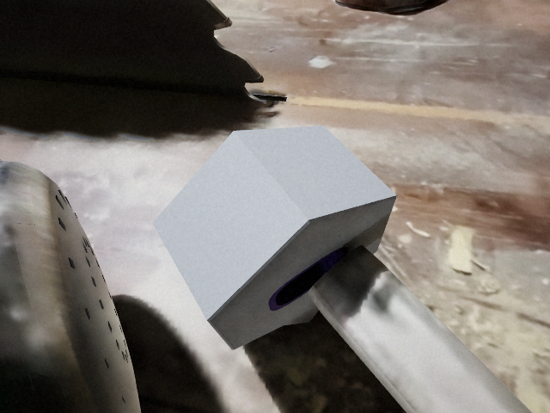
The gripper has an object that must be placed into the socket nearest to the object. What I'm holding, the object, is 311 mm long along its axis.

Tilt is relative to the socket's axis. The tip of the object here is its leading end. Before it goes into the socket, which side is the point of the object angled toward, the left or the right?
It's angled toward the left.

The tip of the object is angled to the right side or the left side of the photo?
It is angled to the left side.

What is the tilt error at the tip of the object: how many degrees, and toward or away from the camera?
7.9° toward the camera

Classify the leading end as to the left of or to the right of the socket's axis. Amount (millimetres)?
Right, 8.7 mm

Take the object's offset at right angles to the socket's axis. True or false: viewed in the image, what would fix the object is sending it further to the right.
False
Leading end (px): (333, 268)
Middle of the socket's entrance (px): (309, 279)
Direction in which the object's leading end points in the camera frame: [-0.64, -0.68, 0.35]
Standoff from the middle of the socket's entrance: 2.3 mm
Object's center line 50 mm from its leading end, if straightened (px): (444, 404)
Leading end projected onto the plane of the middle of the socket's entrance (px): (329, 263)
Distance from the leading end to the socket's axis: 8.7 mm
